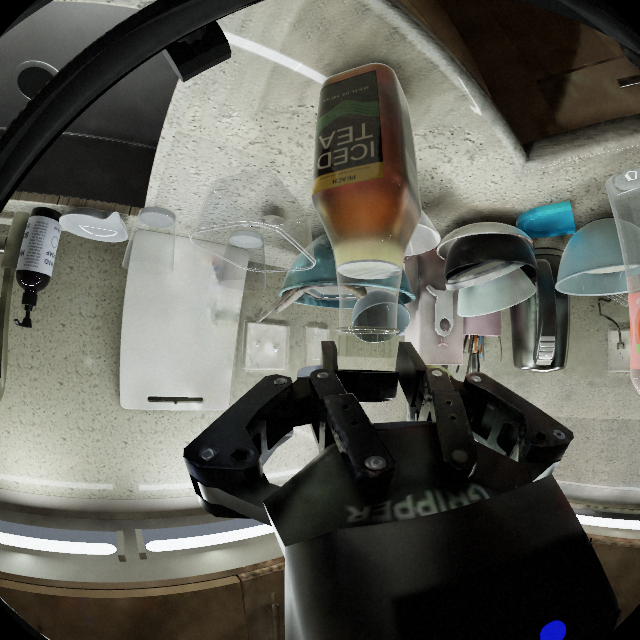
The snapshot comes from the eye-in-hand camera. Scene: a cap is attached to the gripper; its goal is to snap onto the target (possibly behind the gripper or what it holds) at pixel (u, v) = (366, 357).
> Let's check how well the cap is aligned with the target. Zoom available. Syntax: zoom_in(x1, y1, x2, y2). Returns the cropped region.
zoom_in(310, 330, 420, 440)
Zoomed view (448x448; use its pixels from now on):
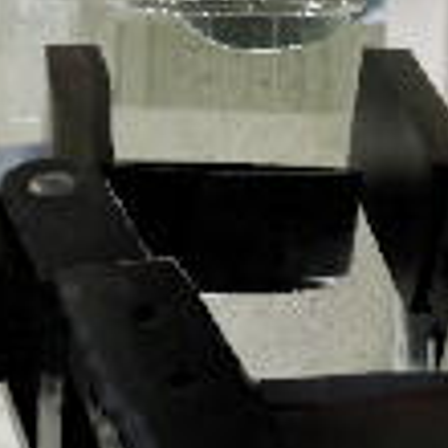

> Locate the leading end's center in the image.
(224, 166)

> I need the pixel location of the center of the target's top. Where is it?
(229, 111)

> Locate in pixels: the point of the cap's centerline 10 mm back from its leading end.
(221, 236)

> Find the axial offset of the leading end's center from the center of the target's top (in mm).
7.8 mm

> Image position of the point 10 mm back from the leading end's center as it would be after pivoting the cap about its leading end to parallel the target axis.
(221, 235)

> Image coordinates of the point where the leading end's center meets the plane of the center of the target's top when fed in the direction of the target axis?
(227, 111)

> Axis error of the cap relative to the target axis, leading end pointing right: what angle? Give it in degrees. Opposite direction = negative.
0

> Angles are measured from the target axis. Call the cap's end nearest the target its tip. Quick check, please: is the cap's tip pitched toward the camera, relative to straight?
No

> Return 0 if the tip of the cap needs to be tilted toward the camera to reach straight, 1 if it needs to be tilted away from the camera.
0
